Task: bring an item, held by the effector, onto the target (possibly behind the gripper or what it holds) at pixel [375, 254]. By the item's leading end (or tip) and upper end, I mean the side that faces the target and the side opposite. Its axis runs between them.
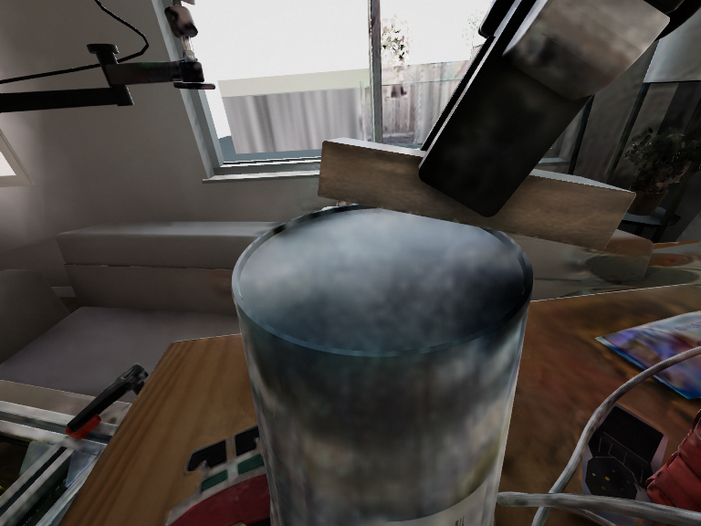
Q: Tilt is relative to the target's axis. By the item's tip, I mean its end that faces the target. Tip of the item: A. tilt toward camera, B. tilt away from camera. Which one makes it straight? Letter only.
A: B
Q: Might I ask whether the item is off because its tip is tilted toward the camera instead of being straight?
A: Yes
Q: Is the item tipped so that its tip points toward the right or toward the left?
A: Its tip points toward the left.
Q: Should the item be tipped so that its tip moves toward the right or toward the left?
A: Its tip should move toward the right.
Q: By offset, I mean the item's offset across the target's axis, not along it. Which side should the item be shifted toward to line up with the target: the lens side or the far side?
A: the lens side
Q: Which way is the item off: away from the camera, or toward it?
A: away
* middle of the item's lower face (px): (447, 210)
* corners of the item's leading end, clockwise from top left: (316, 196), (337, 181), (559, 222), (604, 251)
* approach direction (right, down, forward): [0.07, 0.86, 0.51]
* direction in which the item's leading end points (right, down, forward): [-0.14, 0.88, 0.45]
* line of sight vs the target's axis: 61°
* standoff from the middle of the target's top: 9.5 mm
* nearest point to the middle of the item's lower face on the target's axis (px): (374, 224)
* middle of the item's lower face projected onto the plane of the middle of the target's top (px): (444, 239)
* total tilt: 12°
